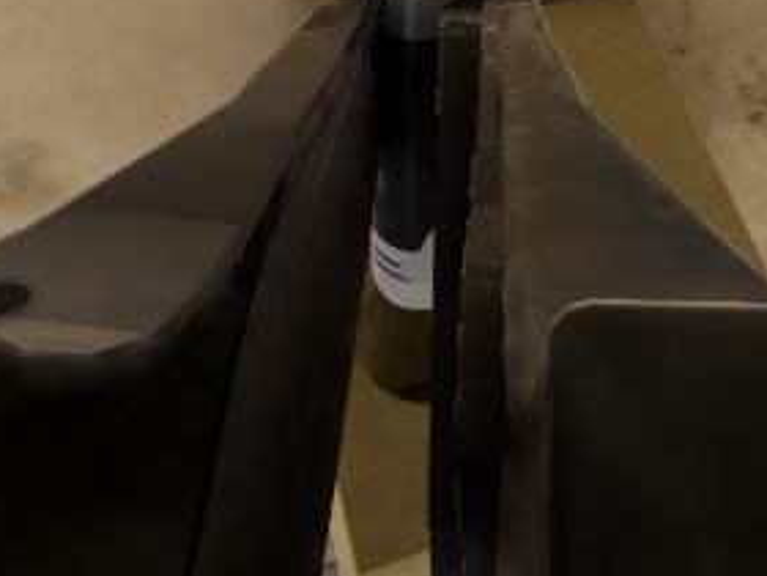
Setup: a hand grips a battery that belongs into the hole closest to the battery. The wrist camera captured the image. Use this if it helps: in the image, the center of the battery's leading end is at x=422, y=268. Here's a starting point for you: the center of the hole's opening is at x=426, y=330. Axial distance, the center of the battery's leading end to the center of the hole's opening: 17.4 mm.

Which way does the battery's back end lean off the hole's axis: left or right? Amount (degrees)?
1 degree right

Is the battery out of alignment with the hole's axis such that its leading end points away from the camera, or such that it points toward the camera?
Toward

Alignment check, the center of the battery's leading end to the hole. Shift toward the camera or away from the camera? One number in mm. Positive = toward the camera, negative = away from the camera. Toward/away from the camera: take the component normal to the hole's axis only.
-2.9

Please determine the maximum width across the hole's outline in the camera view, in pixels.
143

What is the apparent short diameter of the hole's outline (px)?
135

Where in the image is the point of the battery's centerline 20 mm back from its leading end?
x=421, y=126

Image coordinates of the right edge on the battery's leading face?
x=473, y=264

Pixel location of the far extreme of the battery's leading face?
x=421, y=225

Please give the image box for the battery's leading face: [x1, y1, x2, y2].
[371, 226, 473, 313]

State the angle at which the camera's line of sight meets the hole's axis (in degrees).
29

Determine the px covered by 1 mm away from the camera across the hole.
8.8

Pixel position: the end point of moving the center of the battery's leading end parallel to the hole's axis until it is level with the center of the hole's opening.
x=425, y=356

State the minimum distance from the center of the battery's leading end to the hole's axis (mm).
2.9
